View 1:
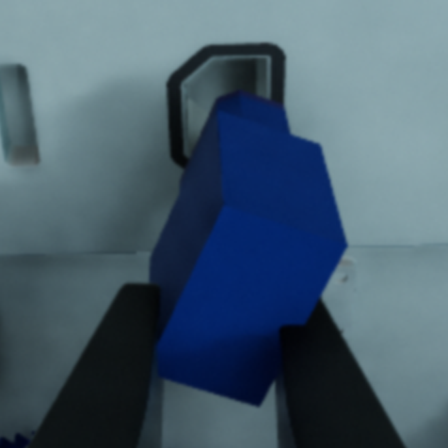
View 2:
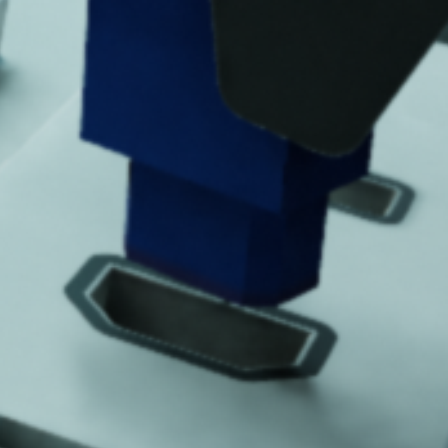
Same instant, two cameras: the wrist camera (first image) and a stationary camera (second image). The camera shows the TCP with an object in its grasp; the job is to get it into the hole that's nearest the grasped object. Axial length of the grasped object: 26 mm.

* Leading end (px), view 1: (228, 149)
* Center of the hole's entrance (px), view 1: (226, 119)
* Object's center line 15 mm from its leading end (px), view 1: (235, 231)
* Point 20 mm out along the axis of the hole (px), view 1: (237, 242)
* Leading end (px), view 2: (211, 268)
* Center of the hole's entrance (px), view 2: (196, 321)
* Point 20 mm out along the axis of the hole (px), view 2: (248, 110)
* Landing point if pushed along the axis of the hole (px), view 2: (198, 322)
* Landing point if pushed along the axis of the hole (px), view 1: (225, 120)

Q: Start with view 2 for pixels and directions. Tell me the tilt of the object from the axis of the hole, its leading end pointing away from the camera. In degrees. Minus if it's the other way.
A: -1

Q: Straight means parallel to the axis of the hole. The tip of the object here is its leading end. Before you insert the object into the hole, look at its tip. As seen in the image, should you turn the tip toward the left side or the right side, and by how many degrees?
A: The left side, 8 degrees

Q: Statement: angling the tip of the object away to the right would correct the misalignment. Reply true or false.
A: false
